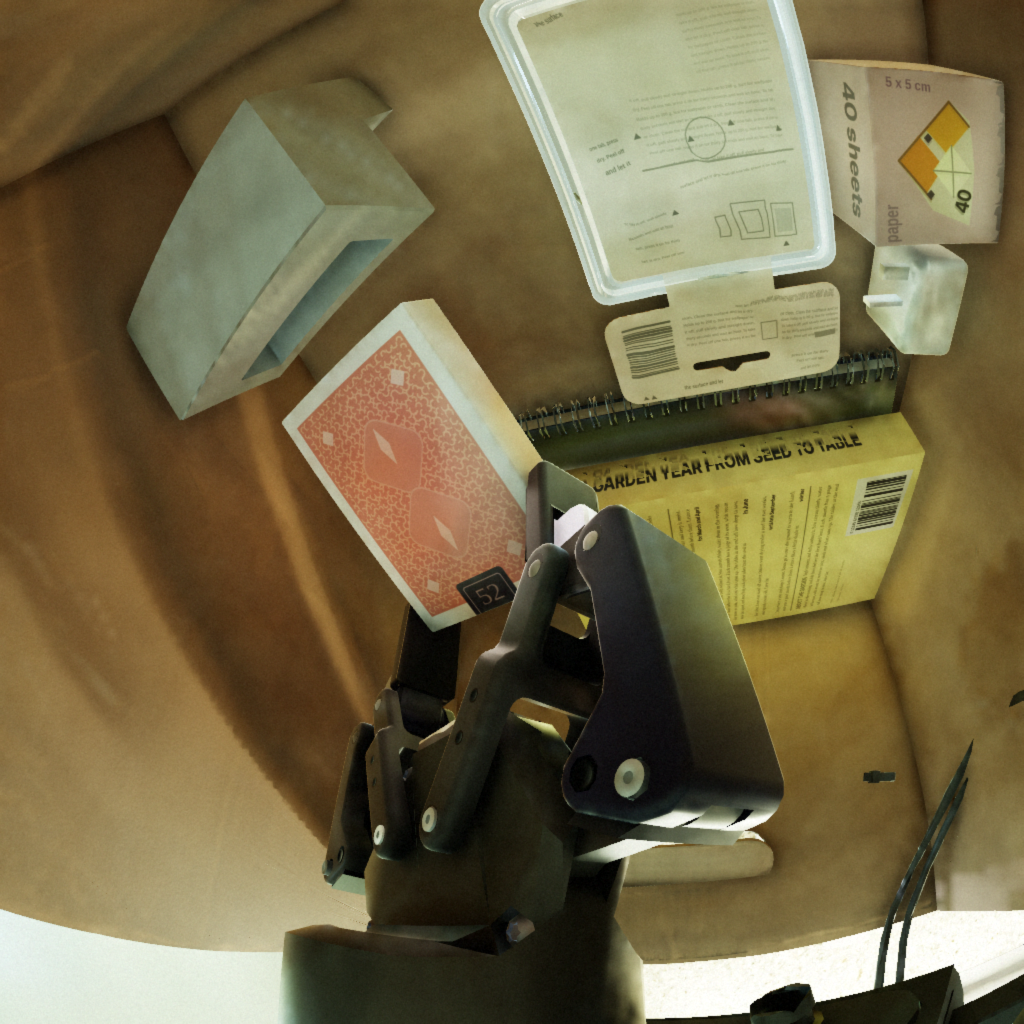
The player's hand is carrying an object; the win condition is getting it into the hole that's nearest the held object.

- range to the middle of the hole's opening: 16.9 cm
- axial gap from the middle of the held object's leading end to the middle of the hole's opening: 20.1 mm
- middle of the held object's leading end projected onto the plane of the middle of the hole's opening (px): [316, 314]
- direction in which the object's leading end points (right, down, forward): [-0.55, -0.81, -0.19]
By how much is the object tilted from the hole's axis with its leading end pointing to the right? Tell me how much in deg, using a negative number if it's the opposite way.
1
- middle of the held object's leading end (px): [349, 362]
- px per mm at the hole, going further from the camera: 1.0
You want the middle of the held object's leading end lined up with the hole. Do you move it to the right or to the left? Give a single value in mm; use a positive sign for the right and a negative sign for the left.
-1.6
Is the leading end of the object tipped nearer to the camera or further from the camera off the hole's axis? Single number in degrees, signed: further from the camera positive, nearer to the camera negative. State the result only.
1
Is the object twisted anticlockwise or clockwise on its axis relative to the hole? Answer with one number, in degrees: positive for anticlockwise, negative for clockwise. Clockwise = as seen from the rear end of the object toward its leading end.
-3
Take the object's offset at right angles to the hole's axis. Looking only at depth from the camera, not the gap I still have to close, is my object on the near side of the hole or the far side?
It's on the far side.
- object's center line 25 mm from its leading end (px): [392, 424]
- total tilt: 2 deg
